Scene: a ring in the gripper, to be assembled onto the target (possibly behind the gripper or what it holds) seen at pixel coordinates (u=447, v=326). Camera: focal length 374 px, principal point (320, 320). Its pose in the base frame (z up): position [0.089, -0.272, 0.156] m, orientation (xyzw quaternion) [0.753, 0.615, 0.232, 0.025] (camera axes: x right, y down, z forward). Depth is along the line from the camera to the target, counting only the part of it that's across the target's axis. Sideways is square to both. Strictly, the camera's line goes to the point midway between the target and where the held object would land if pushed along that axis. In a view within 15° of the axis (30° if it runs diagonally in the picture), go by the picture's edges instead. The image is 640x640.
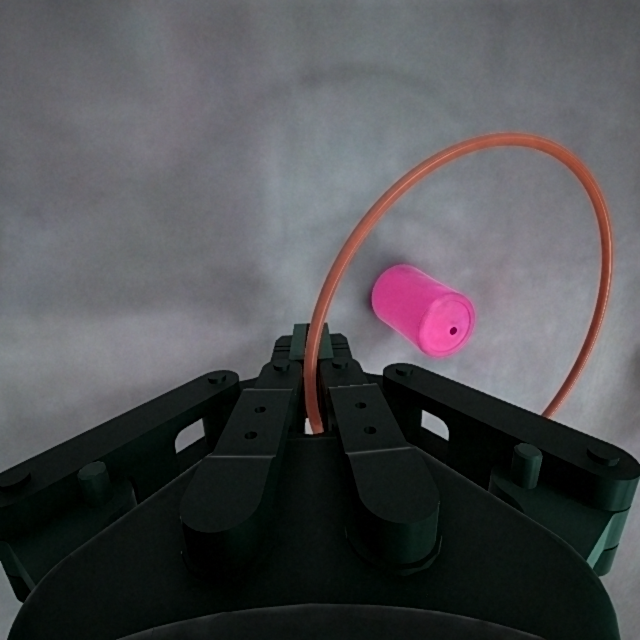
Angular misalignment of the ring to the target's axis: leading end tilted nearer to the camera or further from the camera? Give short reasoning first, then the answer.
If it were straight, the ring would be seen about 47° from end-on
It's seen about 52° from end-on
Its tail end leans 52 - 47 = 5° further from the camera, so its leading end points nearer to the camera
So: Nearer

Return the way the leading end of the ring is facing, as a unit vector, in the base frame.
[-0.03, -0.08, -1.00]

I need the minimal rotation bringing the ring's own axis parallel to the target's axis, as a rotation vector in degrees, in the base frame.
[5, -2, 0]

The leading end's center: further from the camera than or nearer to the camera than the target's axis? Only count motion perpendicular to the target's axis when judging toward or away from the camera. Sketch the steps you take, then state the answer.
Leading end at (476, 340), target at (447, 326)
Gap along the axis ≈ 8.7 mm
Pushed straight on, it lands at (461, 332)
Its miss has a component of 15.3 px further from the camera
Scale that way ≈ 1.88 px/mm
Offset = 15.3 / 1.88 = 8.1 mm
So: Further

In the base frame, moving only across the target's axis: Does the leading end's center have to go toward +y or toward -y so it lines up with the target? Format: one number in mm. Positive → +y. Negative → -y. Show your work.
Move toward the bottom of the picture ≈ 0.7 mm, along [0.79, -0.62, 0.00]
Move further from the camera ≈ -8.1 mm, along [0.62, 0.79, 0.00]
y: 0.7 × -0.62 + -8.1 × 0.79 = -6.8 mm
So: -6.8

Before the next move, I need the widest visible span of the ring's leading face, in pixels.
390

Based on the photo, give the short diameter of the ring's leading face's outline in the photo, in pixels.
262

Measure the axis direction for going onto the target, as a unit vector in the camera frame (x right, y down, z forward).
[-0.32, -0.32, 0.89]

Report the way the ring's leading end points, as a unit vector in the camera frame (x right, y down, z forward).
[-0.40, -0.33, 0.86]
